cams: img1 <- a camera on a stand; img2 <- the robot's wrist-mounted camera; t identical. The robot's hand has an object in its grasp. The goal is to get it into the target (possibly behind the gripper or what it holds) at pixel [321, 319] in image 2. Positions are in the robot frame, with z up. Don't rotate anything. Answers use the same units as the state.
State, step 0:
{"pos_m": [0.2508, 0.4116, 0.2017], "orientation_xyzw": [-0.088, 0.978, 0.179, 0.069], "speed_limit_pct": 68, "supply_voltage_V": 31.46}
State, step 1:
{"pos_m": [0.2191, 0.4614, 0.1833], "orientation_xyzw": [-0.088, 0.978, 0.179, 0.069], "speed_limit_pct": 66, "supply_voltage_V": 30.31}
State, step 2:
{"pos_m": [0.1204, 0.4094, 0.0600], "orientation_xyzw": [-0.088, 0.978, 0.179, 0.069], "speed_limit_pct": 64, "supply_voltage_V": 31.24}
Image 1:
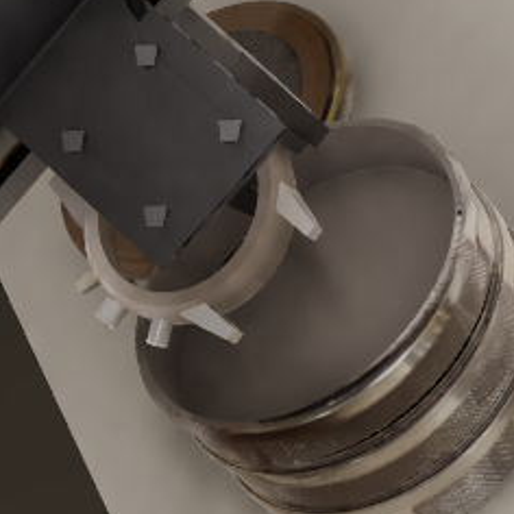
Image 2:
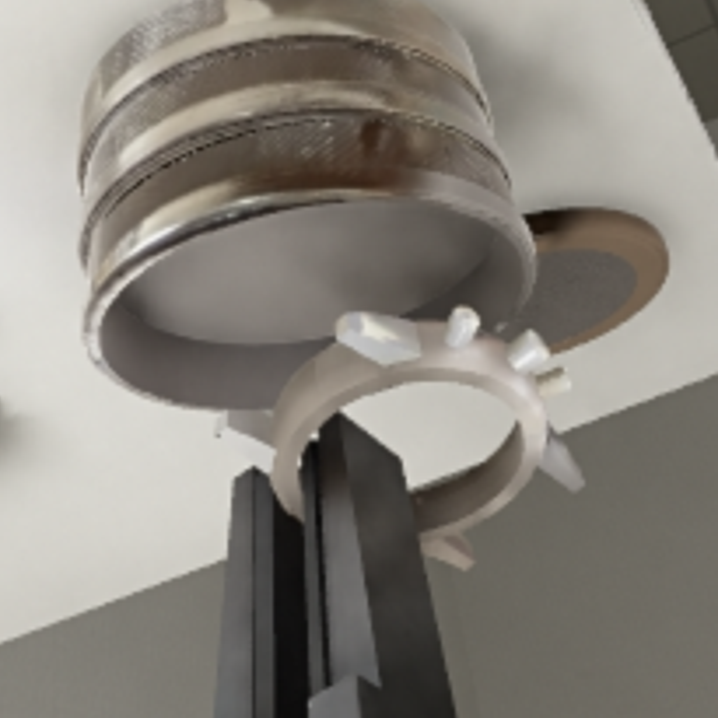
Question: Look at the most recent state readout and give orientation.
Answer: [-0.088, 0.978, 0.179, 0.069]

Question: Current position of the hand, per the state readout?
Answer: [0.1204, 0.4094, 0.0600]

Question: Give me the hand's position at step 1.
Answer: [0.2191, 0.4614, 0.1833]

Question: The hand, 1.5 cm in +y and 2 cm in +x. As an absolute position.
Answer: [0.1404, 0.4244, 0.0600]

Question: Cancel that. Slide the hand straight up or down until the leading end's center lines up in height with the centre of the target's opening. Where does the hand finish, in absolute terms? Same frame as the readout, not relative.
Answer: [0.1204, 0.4094, 0.0443]
